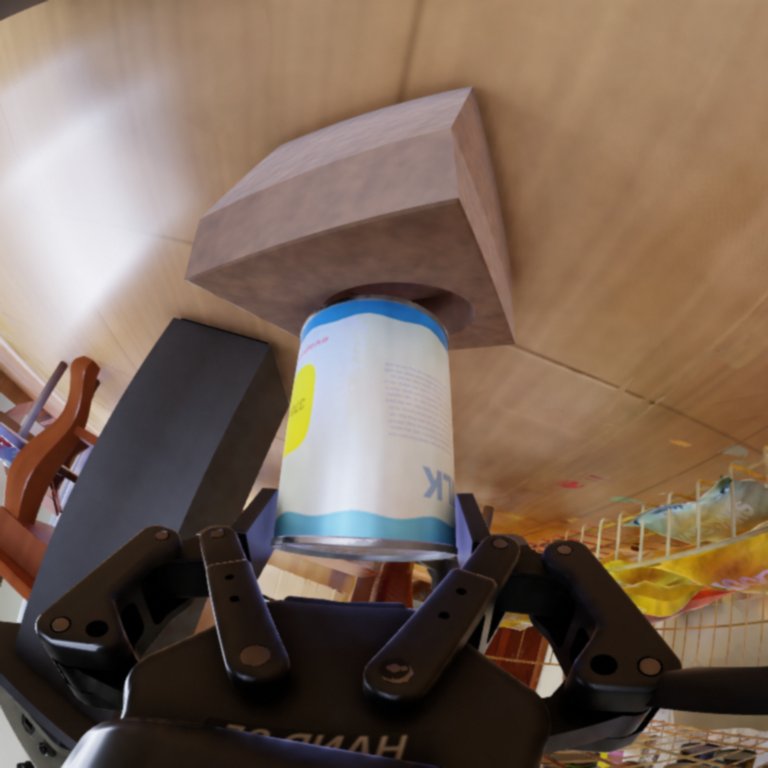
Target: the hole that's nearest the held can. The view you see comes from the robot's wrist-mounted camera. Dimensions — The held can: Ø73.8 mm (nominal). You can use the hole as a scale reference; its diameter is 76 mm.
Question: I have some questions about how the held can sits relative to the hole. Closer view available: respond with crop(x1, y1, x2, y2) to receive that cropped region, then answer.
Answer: crop(180, 160, 560, 540)
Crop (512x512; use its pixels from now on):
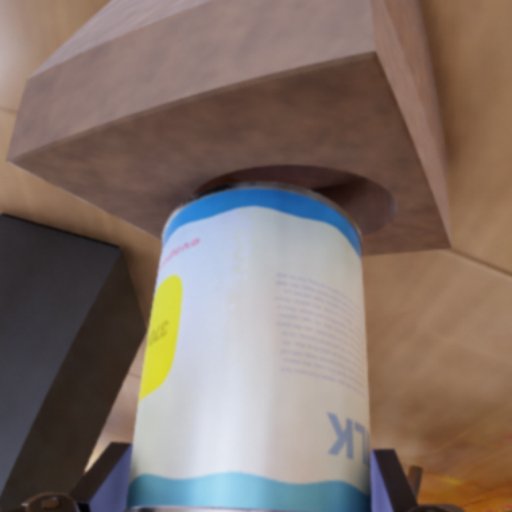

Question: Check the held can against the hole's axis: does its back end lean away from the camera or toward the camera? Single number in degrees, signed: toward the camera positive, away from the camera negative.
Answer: 17

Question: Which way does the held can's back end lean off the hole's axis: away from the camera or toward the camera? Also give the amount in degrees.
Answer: toward, 17°

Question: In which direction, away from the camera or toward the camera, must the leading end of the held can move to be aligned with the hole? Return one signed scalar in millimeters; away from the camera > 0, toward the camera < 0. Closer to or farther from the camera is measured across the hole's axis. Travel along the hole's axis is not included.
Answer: -5.4

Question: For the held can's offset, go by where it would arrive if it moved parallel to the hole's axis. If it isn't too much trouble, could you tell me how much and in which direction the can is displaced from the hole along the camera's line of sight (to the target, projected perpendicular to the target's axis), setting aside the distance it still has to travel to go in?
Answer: 5.4 mm away from the camera

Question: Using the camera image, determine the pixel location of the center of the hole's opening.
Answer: [293, 212]

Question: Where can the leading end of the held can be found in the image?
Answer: [262, 248]

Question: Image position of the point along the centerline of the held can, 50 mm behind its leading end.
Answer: [255, 374]

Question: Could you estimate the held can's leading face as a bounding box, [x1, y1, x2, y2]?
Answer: [163, 180, 361, 297]

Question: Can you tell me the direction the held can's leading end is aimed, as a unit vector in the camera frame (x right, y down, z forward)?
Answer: [0.03, -0.87, 0.49]

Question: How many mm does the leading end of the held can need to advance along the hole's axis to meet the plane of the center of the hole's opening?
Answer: 12.4 mm

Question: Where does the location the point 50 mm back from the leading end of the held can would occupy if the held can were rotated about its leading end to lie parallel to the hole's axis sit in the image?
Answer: [257, 384]

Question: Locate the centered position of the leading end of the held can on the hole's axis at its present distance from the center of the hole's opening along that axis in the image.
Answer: [292, 244]

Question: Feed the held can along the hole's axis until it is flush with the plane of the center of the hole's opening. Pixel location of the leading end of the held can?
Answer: [263, 216]
